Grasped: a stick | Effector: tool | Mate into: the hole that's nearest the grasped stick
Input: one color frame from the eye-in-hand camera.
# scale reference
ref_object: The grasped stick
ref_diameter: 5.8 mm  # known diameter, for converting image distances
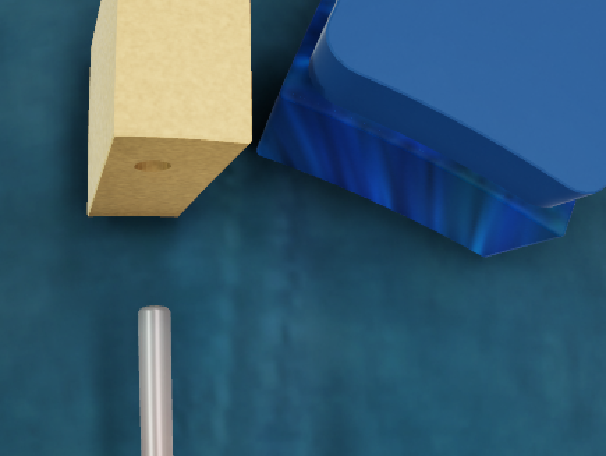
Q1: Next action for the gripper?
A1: Swing the stick's tail end 7° away from the camera, pivoting on its leading end. Shift the stick 2 mm towards the camera. Then push it straight in.
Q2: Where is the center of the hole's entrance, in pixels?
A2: (152, 166)
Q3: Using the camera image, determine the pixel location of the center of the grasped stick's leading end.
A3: (154, 308)
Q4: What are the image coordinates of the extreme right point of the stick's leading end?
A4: (170, 307)
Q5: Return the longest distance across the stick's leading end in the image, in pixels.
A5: 33 px
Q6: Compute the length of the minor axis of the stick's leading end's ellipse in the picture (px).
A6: 7 px
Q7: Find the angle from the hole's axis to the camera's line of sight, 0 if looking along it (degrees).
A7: 72°
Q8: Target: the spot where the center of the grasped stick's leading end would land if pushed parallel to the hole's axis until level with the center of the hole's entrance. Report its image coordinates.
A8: (153, 168)
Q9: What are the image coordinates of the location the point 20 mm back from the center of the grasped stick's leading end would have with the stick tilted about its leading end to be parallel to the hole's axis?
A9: (155, 414)
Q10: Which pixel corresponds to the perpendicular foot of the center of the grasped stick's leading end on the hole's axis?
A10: (153, 307)
